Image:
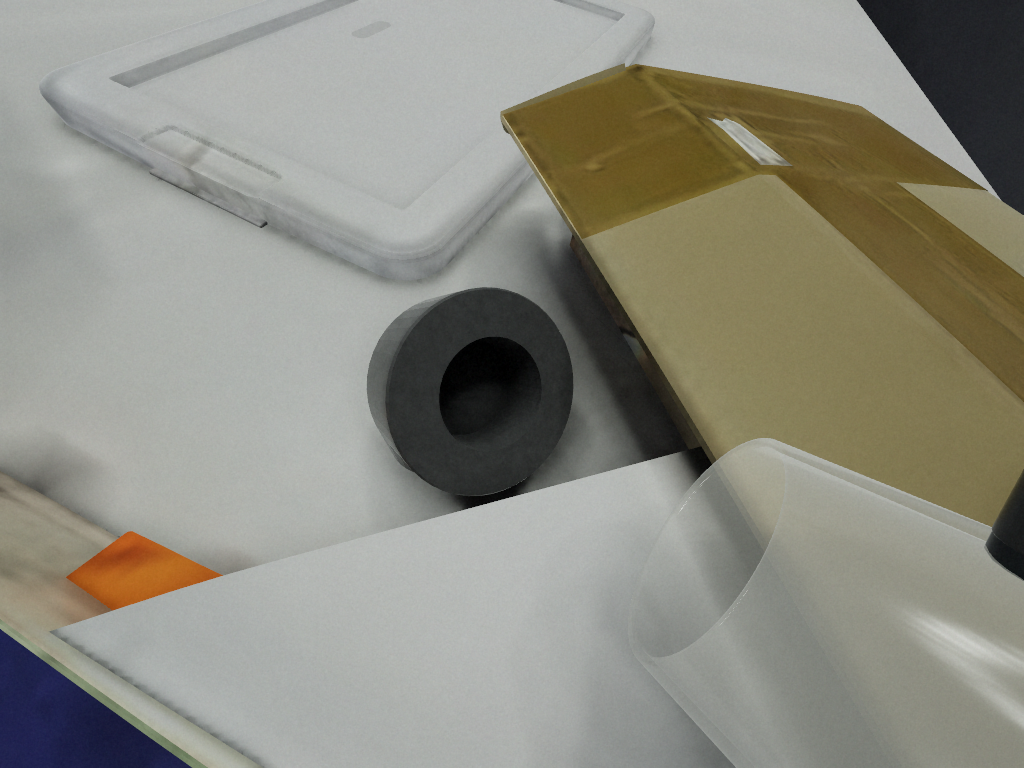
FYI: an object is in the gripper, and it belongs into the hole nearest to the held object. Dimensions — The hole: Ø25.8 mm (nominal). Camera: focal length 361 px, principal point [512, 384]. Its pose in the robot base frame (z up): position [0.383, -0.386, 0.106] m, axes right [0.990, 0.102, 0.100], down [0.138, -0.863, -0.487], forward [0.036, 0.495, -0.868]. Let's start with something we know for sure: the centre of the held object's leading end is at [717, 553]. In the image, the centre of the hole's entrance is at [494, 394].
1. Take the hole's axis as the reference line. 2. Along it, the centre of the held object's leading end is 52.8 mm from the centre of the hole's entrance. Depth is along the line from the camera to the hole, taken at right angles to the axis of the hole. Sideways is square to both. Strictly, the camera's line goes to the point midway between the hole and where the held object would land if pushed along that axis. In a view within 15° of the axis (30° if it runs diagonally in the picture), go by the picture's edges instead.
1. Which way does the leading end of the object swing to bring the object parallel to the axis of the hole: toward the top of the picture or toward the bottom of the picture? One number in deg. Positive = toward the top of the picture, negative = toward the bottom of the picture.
-9
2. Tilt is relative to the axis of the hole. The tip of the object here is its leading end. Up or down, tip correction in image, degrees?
Down 9°
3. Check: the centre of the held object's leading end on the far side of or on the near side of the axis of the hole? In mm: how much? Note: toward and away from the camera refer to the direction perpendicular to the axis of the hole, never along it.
1 mm to the near side
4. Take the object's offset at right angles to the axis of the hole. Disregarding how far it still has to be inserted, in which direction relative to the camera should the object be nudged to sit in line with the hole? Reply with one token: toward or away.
away
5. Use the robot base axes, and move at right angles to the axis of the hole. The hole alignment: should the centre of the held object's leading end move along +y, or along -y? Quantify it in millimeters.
8 mm +y
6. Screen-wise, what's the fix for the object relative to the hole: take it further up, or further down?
Take it further up on the screen.
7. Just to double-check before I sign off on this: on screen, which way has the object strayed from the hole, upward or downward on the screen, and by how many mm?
Downward, 9 mm
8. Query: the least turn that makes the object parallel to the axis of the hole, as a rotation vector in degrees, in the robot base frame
[-8, -3, 4]
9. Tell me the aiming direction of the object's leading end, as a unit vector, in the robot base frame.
[-0.50, 0.60, -0.62]
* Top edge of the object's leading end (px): [778, 442]
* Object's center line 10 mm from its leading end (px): [849, 645]
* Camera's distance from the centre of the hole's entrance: 8.1 cm
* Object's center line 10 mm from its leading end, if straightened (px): [856, 625]
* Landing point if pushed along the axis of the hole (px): [476, 429]
